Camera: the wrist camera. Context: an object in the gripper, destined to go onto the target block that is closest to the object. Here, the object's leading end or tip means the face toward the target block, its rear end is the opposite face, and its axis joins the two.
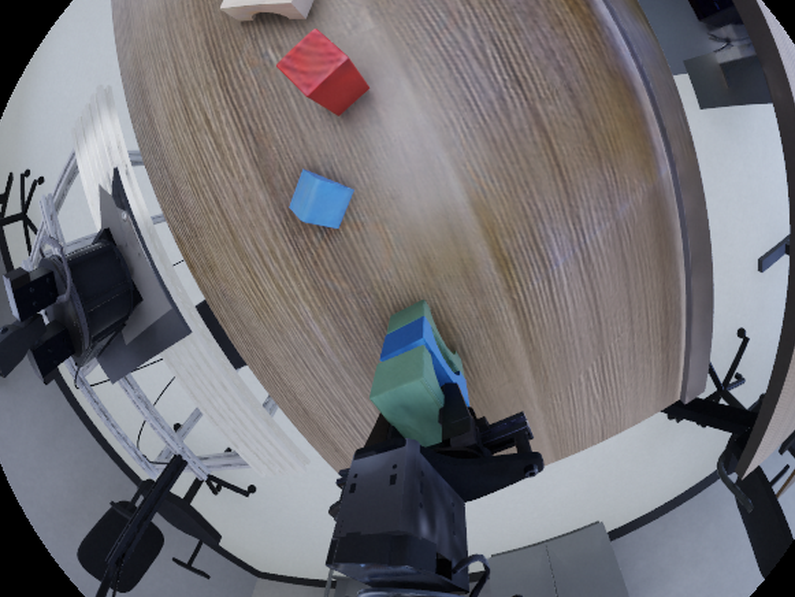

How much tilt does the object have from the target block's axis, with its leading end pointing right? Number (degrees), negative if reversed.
0
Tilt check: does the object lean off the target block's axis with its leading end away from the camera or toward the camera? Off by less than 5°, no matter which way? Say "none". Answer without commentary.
none
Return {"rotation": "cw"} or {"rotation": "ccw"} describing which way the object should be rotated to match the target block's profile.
{"rotation": "ccw"}
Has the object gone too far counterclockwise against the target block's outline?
No
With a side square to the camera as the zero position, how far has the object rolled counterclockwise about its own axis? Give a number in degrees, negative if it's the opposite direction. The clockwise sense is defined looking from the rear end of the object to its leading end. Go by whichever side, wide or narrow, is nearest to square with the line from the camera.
29
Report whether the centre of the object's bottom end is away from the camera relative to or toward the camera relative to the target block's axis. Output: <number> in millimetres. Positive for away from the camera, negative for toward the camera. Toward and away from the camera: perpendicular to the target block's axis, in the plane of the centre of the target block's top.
2.1
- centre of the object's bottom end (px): (425, 391)
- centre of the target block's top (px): (426, 385)
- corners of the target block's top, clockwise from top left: (377, 359), (423, 337), (470, 407), (429, 424)
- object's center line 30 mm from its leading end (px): (424, 428)
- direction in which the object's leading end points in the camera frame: [0.04, -0.37, 0.93]
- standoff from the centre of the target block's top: 3.2 mm
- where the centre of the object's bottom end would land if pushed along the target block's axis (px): (425, 388)
